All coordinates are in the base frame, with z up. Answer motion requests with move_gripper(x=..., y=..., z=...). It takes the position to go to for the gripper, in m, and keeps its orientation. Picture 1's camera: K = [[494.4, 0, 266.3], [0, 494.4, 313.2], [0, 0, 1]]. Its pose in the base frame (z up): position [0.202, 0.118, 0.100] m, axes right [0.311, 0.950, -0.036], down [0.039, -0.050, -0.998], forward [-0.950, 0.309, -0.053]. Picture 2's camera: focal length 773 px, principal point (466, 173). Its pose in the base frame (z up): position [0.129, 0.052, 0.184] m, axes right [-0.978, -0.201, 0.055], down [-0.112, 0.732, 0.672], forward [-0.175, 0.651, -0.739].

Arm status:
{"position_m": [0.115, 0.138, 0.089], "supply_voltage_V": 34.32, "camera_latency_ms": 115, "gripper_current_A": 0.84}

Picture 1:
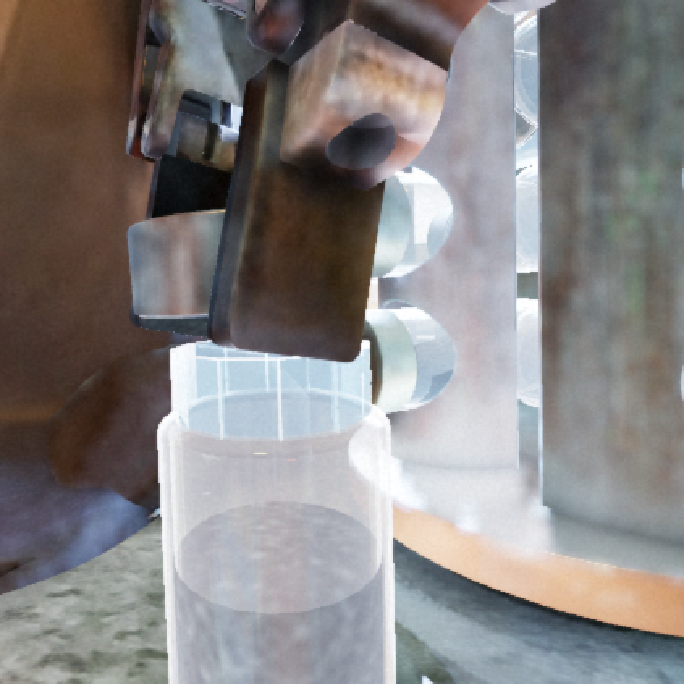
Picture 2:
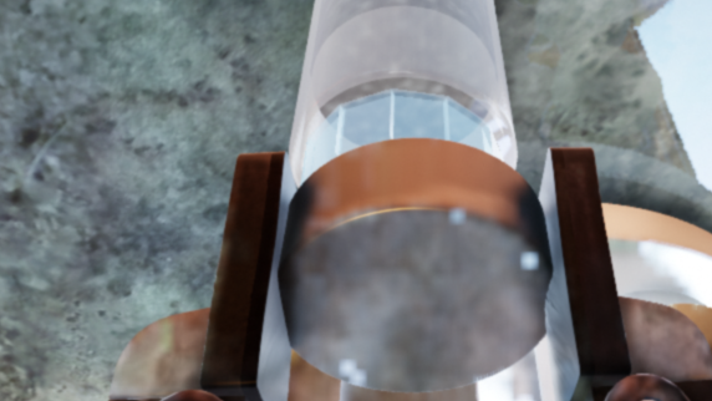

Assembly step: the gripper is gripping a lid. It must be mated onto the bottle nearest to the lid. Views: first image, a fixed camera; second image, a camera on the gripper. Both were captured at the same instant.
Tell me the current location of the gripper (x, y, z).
[0.115, 0.138, 0.089]
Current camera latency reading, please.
115 ms
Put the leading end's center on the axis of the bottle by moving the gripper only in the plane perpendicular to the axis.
move_gripper(x=0.117, y=0.141, z=0.089)
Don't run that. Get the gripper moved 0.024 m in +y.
move_gripper(x=0.115, y=0.162, z=0.089)
